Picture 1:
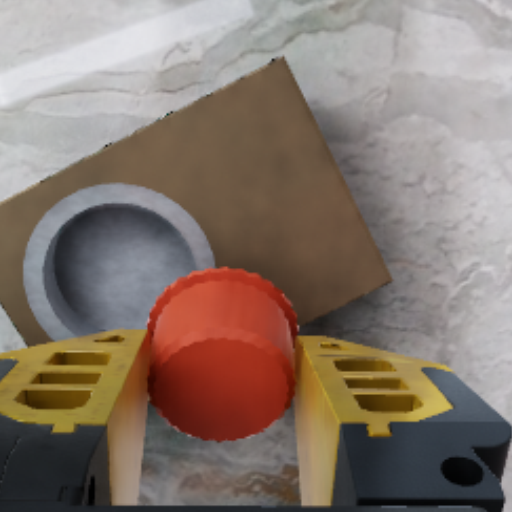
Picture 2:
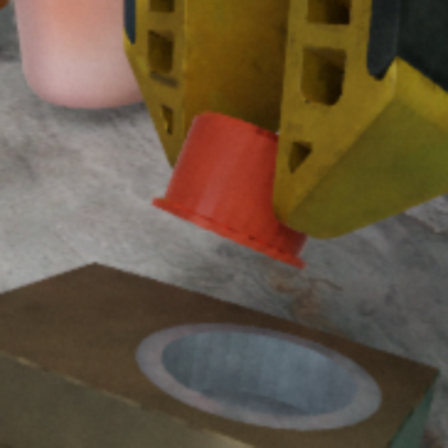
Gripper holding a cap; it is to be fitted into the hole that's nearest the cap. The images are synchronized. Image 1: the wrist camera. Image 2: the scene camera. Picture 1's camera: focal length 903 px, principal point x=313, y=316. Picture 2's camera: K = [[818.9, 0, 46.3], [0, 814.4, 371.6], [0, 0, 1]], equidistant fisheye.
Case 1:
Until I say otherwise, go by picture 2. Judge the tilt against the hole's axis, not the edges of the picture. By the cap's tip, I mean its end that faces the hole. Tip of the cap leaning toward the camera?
Yes
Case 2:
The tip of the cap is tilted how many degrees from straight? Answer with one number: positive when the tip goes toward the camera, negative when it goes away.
+12.4°
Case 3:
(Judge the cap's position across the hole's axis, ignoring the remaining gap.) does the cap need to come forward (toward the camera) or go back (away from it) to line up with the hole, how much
forward, 23.0 mm
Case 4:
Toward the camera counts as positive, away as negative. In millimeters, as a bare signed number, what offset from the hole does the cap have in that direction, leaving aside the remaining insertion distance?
-23.0
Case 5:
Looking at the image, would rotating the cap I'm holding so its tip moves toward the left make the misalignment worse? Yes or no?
Yes
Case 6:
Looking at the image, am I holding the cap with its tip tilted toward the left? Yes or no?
Yes
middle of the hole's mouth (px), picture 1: x=120, y=278
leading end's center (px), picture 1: x=223, y=330
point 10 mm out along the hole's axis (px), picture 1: x=115, y=289
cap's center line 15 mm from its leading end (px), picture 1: x=222, y=373
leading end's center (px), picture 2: x=228, y=236
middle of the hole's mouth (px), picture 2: x=260, y=369
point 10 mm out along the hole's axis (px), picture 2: x=270, y=317
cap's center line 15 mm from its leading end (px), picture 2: x=257, y=166
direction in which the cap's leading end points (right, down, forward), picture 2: [-0.36, 0.90, 0.26]
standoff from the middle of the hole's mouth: 17.3 mm
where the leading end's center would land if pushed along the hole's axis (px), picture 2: x=215, y=318
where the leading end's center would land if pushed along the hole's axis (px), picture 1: x=224, y=309
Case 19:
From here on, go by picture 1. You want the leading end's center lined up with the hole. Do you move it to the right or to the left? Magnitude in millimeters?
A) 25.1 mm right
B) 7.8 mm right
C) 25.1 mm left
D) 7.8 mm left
C
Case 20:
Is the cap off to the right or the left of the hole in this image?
The right
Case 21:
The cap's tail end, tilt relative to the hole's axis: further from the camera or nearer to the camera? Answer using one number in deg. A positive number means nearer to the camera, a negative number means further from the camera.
-17.8
